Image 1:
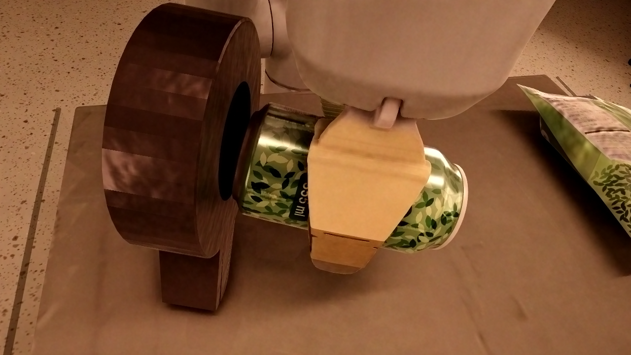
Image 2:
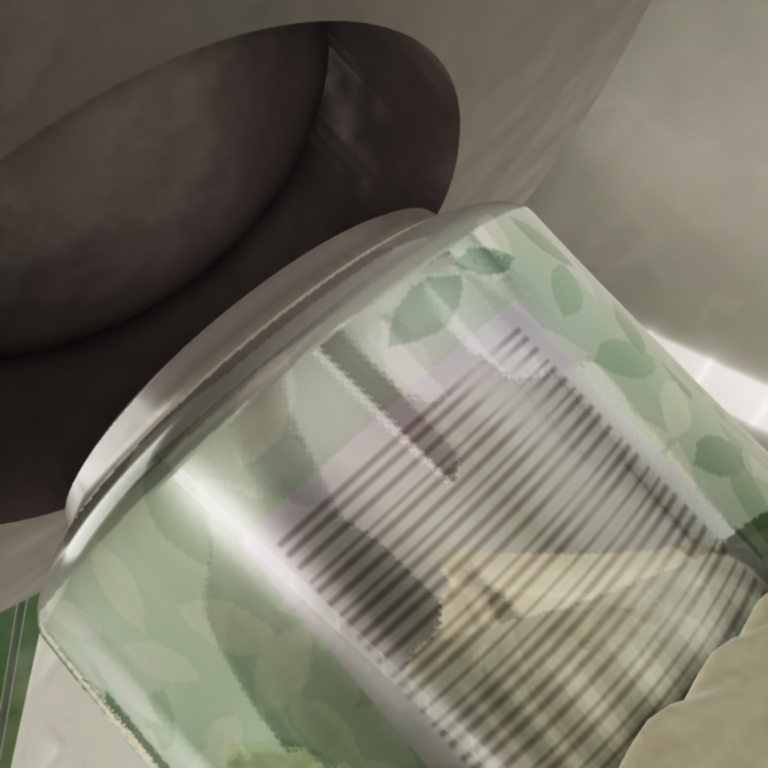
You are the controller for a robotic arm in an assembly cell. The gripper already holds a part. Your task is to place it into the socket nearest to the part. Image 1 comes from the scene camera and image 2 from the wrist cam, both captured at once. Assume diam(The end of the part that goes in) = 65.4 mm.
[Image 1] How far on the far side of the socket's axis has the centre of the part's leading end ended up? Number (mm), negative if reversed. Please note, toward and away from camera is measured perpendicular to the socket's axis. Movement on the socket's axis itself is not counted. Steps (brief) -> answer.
Image 1: leading end at (244, 155), socket at (236, 142)
Image 2: leading end at (269, 371), socket at (224, 324)
Let g be the gap along the axis, d the offset away from image 1's camera, and s the offset downward in image 1
s ≈ 6.3 mm
In image 1 it looks 5.3 mm out along the axis: 0.98 g + 0.2 d = 5.3
In image 2 it looks 0.8 mm across the axis (right is positive): 0.97 d - 0.25 s = 0.8
Solving: g = 4.9 mm, d = 2.4 mm
Answer: 2.4
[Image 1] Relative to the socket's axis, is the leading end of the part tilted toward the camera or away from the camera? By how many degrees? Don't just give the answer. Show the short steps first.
If it were straight, the part would be seen about 80° from end-on
It's seen about 84° from end-on
Its tail end leans 84 - 80 = 4° away from the camera, so its leading end points toward the camera
Answer: 4° toward
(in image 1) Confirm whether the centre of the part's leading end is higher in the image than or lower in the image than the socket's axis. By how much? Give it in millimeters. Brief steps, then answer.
Leading end at (244, 155), socket at (236, 142)
Gap along the axis ≈ 5.0 mm
Pushed straight in, it lands at (235, 153)
Its miss has a component of 11.2 px down in the image
Scale that way ≈ 1.78 px/mm
Offset = 11.2 / 1.78 = 6.3 mm
Answer: 6.3 mm lower
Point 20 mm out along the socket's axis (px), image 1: (271, 148)
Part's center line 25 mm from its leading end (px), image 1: (287, 166)
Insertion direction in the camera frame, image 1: [-0.98, -0.18, -0.04]
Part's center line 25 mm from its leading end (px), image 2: (414, 535)
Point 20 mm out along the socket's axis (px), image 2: (340, 470)
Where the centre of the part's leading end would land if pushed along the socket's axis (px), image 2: (244, 339)
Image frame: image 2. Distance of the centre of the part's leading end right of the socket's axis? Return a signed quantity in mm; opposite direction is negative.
0.7
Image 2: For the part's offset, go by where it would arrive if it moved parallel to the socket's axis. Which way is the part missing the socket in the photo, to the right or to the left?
It's missing it to the right.
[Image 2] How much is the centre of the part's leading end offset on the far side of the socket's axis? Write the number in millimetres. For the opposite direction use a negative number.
6.7
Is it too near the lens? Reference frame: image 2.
No
